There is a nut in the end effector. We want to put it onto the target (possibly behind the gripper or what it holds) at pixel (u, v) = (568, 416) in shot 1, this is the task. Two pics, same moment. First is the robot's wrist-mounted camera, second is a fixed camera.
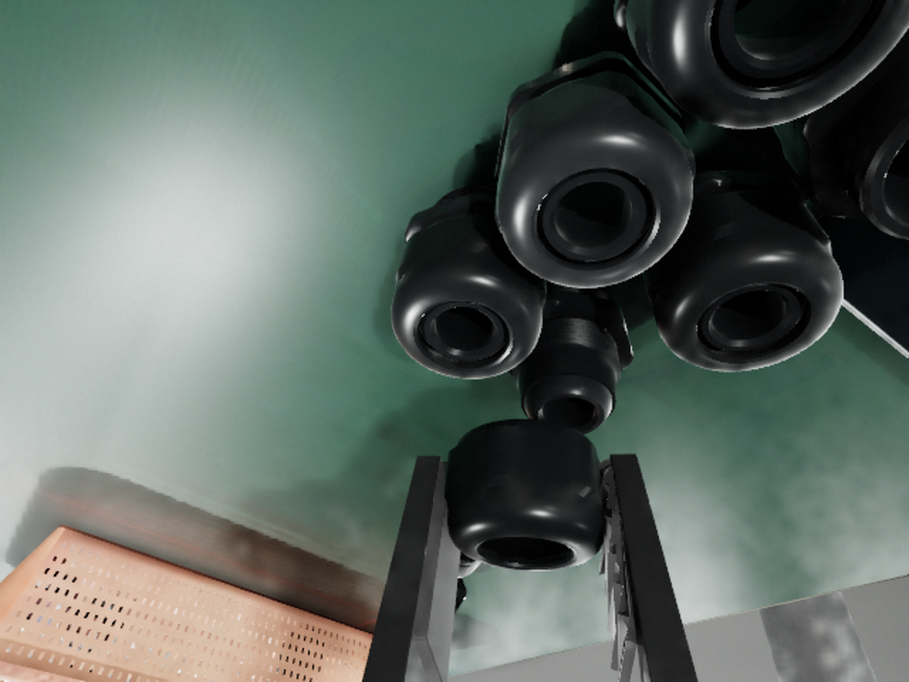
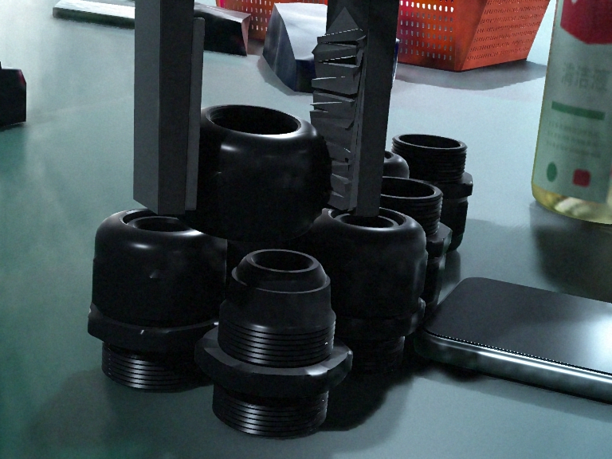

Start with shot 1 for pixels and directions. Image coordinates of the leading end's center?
[524, 454]
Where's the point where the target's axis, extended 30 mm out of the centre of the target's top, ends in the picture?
[574, 514]
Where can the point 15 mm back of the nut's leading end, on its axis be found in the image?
[524, 507]
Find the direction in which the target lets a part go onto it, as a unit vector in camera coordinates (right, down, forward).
[0.11, -0.70, 0.71]
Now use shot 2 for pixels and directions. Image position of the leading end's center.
[242, 214]
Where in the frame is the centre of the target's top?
[282, 260]
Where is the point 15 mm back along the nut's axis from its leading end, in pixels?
[248, 161]
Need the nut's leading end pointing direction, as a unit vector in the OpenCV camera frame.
[-0.13, 0.92, 0.37]
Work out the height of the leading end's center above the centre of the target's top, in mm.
13.1 mm
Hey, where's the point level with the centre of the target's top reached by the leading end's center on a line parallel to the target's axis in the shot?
[239, 261]
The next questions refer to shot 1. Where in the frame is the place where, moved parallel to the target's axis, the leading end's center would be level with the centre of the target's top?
[525, 415]
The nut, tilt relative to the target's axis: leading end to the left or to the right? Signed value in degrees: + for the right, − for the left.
0
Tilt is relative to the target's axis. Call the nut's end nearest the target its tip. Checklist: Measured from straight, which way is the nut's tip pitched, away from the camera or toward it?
The tip is pitched 6° toward the camera.
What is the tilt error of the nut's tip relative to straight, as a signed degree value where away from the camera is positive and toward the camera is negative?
-6°
